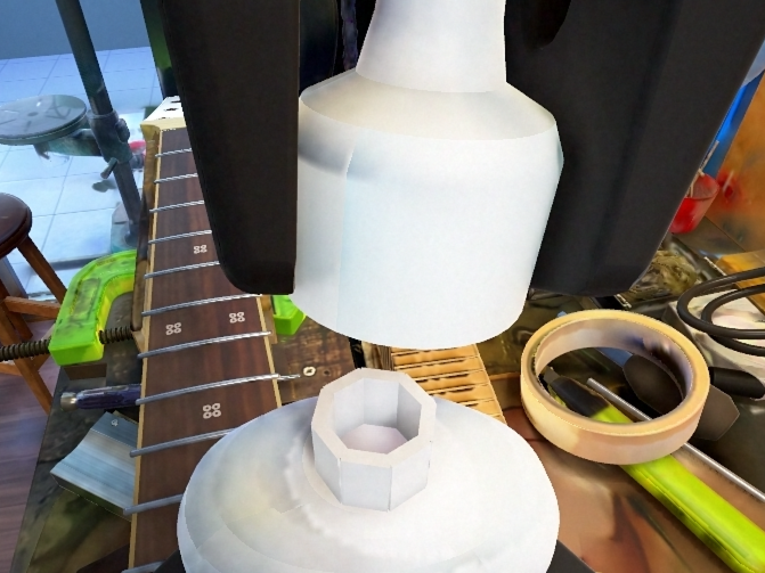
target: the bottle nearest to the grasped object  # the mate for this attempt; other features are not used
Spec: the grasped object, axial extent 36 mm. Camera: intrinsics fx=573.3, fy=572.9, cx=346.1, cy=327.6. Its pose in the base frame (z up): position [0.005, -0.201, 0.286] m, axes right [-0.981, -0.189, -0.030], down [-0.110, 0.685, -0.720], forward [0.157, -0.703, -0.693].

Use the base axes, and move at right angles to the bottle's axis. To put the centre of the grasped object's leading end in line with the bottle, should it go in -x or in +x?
+x

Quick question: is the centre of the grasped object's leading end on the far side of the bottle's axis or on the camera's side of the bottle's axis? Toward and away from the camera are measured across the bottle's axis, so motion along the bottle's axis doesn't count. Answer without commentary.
camera's side

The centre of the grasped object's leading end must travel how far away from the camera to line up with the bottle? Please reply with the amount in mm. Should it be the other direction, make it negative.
3.5

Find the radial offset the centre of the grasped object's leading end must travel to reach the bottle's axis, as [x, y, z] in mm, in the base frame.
[2.4, -3.2, 0.0]

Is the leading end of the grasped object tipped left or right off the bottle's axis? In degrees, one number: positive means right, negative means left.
-5

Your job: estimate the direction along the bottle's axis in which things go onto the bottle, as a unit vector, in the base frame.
[0.00, 0.00, -1.00]

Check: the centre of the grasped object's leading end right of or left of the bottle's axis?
right

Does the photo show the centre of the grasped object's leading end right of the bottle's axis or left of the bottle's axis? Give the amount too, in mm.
right, 2.0 mm

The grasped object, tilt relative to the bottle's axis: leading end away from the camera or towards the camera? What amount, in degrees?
towards, 10°

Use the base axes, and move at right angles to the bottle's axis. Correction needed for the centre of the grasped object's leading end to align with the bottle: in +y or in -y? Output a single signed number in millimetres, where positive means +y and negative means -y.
-3.2
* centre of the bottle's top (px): (374, 413)
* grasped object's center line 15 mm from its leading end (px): (435, 35)
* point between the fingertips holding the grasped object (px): (414, 286)
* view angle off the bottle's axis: 38°
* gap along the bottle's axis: 19.6 mm
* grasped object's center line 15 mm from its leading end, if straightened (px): (413, 47)
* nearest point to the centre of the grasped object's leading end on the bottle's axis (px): (374, 248)
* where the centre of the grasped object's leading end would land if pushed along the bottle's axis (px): (394, 444)
